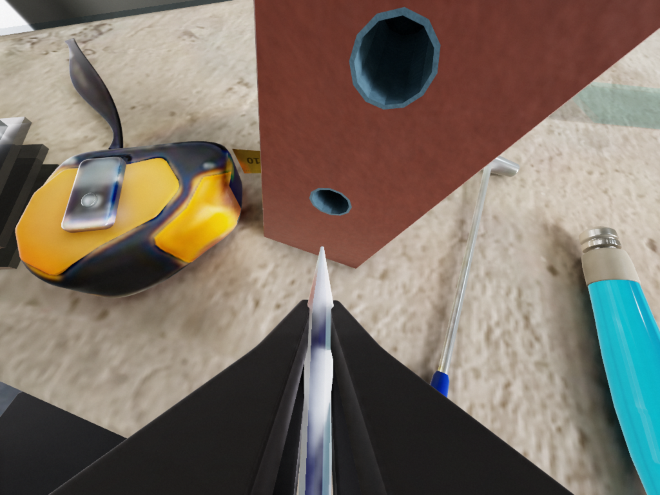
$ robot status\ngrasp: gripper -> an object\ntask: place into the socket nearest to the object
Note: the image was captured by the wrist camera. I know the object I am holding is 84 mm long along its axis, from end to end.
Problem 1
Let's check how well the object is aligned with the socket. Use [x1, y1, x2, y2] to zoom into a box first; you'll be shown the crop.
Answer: [200, 130, 420, 350]
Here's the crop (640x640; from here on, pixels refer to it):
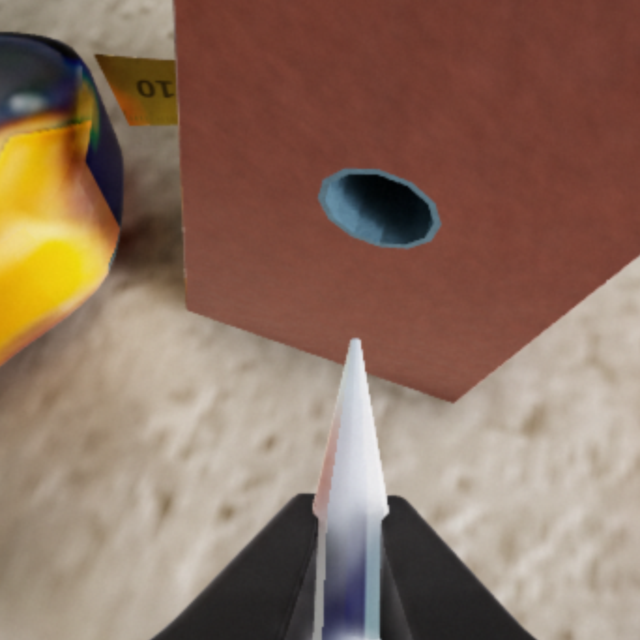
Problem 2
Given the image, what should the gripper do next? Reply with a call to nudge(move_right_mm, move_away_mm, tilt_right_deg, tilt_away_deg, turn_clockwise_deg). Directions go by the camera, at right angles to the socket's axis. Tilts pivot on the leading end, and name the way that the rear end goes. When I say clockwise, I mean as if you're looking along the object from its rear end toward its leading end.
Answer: nudge(-1.8, -1.4, -15, -5, 0)
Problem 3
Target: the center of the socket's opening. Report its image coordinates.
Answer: (378, 211)
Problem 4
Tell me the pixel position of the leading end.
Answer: (355, 340)
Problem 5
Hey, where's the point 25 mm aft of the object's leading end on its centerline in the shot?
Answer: (347, 591)
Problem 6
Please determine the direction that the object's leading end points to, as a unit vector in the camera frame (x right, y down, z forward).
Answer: [0.02, -0.95, 0.31]
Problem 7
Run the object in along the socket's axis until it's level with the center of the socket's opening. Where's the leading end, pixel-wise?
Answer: (391, 223)
